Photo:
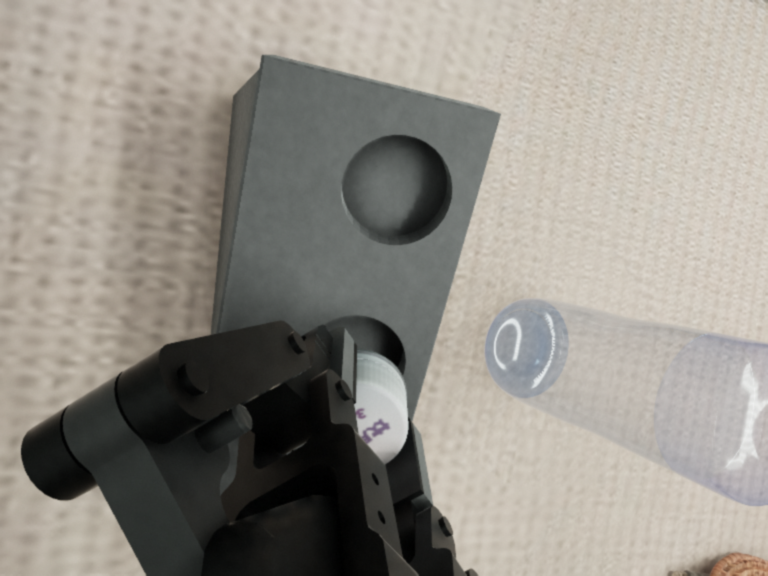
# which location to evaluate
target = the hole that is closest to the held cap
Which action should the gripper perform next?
It's lined up and straight, so guide it straight in.
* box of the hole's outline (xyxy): [303, 315, 405, 407]
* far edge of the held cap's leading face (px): [356, 438]
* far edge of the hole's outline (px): [355, 407]
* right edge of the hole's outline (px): [405, 361]
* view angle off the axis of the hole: 27 degrees
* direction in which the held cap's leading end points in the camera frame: [-0.04, -0.35, 0.94]
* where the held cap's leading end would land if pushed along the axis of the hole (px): [355, 363]
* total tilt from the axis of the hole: 1 degree
